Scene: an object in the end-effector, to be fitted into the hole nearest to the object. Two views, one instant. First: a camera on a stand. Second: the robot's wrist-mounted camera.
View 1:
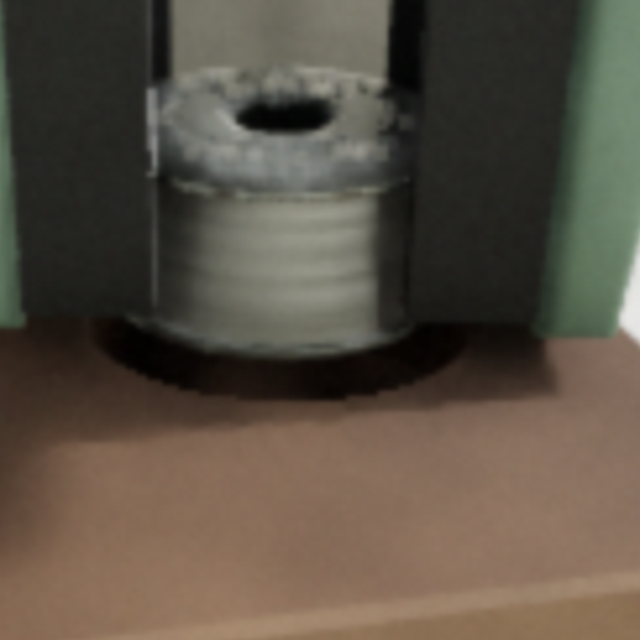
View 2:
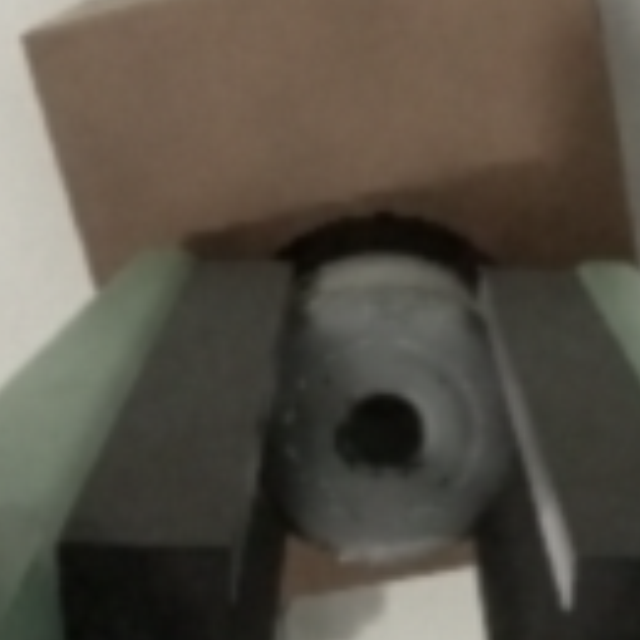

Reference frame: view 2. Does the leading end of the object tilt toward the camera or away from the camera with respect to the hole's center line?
Away
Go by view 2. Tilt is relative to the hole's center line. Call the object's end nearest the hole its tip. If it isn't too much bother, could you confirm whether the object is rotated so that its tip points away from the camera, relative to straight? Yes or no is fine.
Yes
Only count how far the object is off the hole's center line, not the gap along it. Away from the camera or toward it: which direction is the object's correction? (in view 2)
Toward the camera.
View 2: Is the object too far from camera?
Yes
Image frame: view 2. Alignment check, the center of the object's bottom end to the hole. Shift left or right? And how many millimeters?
Left, 0.1 mm
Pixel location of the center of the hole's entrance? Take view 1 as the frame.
[278, 315]
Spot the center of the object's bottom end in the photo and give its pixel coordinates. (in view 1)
[275, 286]
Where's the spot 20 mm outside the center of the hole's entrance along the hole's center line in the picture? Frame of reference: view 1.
[288, 2]
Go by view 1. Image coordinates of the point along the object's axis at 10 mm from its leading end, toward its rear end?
[280, 141]
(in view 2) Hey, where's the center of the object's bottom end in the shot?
[382, 382]
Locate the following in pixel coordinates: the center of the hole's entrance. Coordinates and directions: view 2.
[380, 358]
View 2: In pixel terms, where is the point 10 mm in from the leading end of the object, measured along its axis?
[383, 424]
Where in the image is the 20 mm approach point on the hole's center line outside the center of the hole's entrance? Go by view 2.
[382, 467]
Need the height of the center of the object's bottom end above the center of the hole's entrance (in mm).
1.4 mm
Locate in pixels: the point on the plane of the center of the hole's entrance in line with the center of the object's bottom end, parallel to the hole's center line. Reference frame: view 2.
[382, 375]
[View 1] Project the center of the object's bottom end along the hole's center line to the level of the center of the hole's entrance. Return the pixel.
[275, 306]
